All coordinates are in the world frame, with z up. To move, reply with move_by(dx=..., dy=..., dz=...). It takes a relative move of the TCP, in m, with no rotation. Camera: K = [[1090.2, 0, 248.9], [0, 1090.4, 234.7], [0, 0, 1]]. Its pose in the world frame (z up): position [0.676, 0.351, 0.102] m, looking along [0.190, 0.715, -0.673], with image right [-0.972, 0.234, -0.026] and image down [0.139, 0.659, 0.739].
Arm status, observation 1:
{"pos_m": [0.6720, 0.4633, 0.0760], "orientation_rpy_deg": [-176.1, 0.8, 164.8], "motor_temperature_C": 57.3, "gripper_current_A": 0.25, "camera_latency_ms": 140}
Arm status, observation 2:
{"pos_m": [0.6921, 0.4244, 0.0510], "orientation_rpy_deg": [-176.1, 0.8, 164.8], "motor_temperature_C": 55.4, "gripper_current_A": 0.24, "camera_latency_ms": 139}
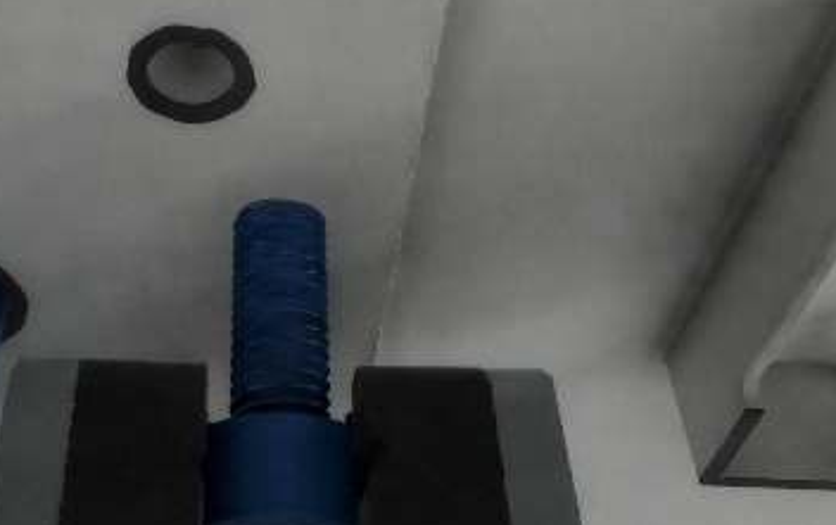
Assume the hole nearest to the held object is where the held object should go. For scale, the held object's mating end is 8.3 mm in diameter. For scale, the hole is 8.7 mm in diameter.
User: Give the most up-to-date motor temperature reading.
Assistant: 55.4 C

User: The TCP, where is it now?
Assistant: [0.6921, 0.4244, 0.0510]
